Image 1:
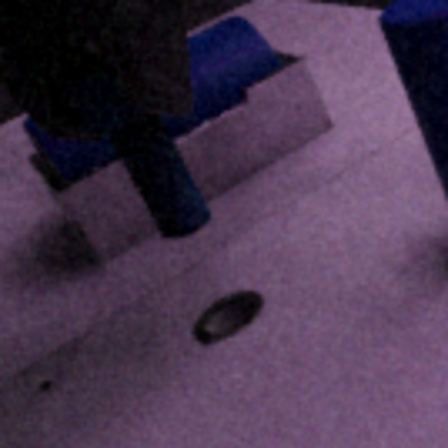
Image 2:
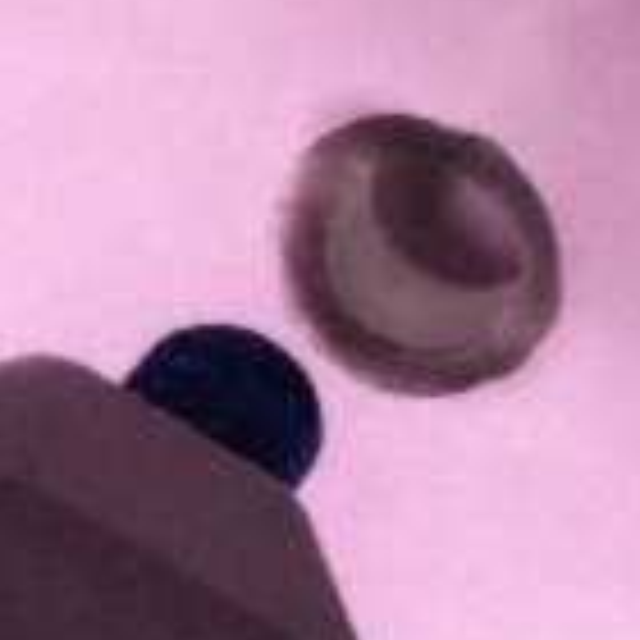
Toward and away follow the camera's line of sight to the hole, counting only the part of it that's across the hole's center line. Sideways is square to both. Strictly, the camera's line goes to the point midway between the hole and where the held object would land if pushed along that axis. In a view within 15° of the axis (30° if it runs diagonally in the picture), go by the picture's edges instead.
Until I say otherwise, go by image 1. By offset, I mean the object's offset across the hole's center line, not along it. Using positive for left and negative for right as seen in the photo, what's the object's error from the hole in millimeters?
-1.5 mm
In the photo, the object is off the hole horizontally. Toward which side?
The right side
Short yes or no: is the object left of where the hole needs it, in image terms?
No
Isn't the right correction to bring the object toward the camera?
No
